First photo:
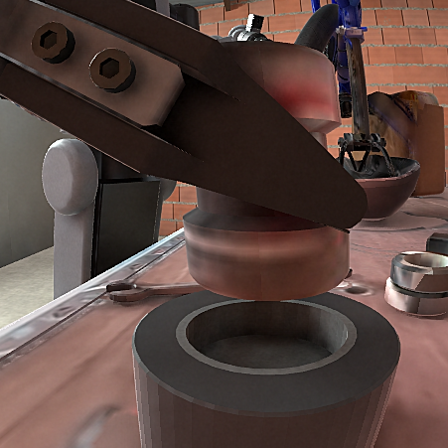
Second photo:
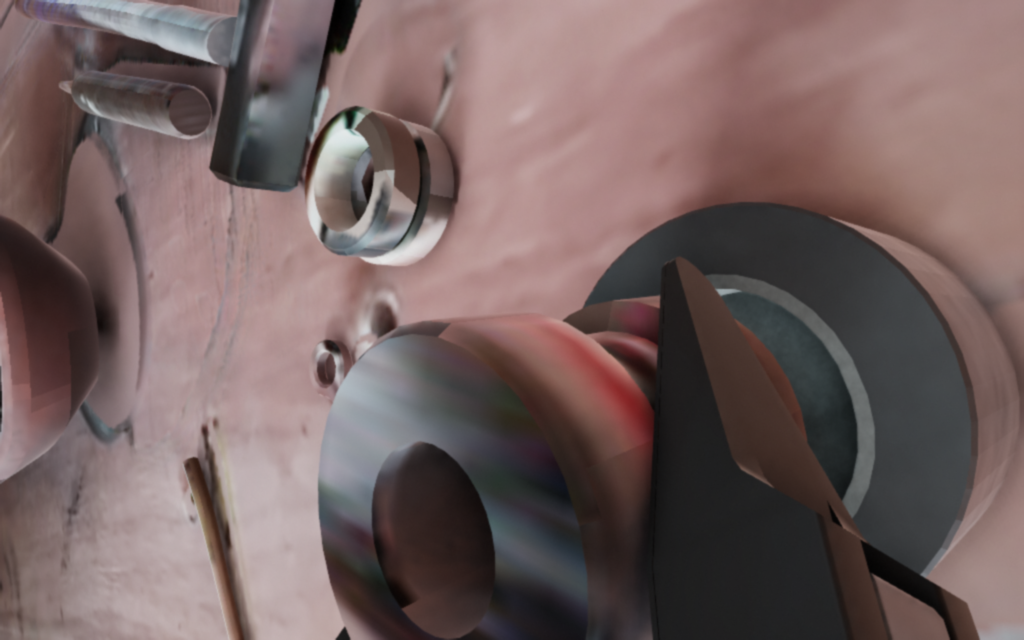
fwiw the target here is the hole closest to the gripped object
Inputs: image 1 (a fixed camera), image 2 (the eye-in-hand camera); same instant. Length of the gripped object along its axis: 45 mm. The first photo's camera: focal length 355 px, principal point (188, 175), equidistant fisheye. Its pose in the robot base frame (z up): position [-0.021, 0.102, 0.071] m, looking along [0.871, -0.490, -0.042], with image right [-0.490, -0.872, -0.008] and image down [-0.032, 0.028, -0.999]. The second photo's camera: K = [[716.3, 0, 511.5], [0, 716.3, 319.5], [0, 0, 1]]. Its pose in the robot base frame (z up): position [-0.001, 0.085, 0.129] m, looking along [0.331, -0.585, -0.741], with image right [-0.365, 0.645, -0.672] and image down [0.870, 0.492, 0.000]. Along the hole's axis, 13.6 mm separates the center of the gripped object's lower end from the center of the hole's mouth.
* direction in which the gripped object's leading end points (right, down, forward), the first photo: [0.02, 1.00, 0.06]
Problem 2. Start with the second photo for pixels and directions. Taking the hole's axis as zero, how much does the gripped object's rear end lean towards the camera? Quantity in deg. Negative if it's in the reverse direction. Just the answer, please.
1
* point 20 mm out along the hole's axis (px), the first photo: (272, 244)
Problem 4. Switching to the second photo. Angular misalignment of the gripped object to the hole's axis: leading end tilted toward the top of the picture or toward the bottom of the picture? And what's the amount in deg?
0 degrees
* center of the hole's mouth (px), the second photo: (726, 415)
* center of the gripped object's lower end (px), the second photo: (678, 428)
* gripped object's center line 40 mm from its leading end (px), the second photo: (456, 482)
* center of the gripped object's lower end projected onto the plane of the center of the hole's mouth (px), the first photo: (266, 328)
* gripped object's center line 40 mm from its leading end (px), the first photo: (268, 84)
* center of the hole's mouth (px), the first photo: (267, 328)
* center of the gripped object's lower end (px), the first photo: (269, 272)
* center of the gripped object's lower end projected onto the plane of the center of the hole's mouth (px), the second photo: (725, 418)
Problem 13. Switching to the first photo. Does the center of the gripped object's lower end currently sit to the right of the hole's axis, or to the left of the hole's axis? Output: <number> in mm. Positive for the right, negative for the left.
-0.3
